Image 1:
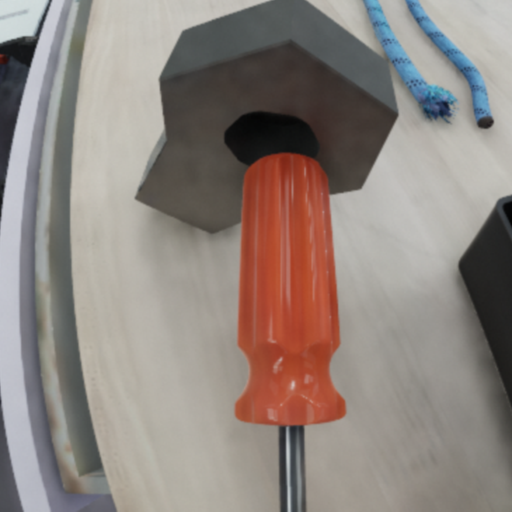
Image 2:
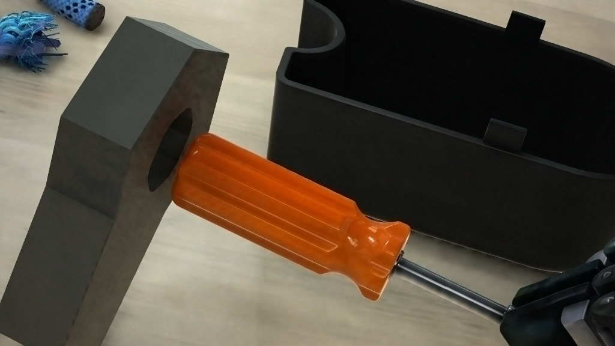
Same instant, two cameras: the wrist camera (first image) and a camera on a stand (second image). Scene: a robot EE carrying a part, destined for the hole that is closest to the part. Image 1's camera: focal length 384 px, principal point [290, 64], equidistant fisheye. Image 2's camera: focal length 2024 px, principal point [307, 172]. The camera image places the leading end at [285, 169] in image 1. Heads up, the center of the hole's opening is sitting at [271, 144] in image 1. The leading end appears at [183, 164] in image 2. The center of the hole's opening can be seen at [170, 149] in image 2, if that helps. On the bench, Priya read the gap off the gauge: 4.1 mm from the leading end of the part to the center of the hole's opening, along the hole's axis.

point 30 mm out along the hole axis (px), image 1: [262, 219]
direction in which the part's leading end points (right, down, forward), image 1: [-0.02, -0.68, 0.73]
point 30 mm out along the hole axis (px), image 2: [243, 185]
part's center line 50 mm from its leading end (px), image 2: [306, 223]
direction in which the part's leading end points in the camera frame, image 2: [-0.90, -0.43, 0.09]
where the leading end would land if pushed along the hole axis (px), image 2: [173, 159]
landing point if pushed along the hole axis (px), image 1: [286, 160]
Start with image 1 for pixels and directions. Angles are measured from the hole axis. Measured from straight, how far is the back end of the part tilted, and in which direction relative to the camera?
4°, away from the camera
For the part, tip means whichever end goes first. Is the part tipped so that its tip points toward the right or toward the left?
Its tip points toward the left.
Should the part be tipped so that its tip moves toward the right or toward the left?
Its tip should move toward the right.
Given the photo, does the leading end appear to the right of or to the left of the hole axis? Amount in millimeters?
right, 5.9 mm
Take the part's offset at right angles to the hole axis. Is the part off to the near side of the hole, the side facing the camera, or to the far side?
far
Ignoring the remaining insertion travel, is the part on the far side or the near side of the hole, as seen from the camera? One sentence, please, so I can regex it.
It is on the far side.
